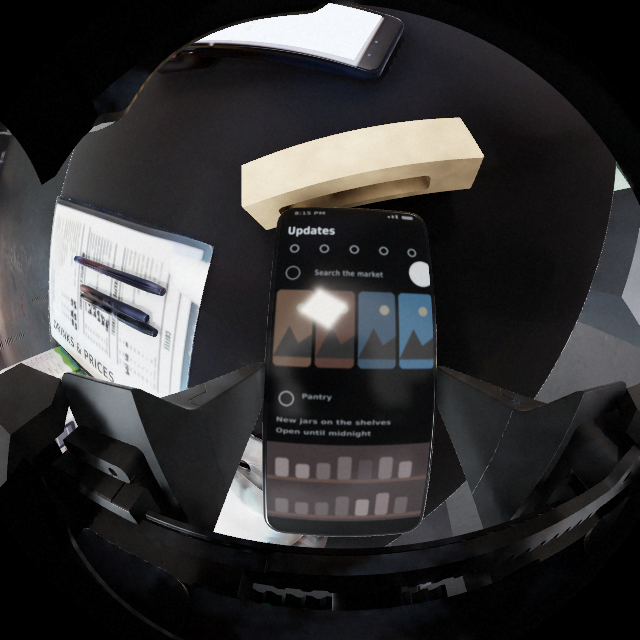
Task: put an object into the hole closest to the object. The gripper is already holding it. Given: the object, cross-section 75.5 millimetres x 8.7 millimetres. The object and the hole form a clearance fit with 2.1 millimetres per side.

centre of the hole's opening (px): [354, 195]
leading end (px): [352, 210]
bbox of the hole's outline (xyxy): [276, 174, 431, 220]
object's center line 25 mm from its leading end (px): [353, 254]
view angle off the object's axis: 55 degrees
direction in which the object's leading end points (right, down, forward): [0.04, -0.98, 0.19]
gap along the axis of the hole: 6.2 mm

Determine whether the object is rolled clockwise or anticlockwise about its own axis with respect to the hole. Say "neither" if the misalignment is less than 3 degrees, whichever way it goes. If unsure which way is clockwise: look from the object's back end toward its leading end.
clockwise

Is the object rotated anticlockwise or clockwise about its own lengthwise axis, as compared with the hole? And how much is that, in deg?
13 degrees clockwise

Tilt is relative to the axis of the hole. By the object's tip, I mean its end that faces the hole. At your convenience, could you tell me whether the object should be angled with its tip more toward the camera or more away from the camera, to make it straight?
Toward

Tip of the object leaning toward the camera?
No

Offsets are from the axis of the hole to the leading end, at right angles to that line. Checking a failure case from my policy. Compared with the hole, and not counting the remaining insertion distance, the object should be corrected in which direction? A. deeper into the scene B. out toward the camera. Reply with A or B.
B

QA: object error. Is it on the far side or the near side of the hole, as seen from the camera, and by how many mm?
Far side, 4.3 mm

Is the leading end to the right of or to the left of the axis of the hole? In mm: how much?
3.0 mm left

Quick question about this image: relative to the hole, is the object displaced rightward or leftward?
It's displaced leftward.

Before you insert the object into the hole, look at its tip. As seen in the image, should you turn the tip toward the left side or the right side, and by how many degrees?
The left side, 9 degrees

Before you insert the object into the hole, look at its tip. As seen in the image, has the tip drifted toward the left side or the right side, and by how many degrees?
The right side, 9 degrees
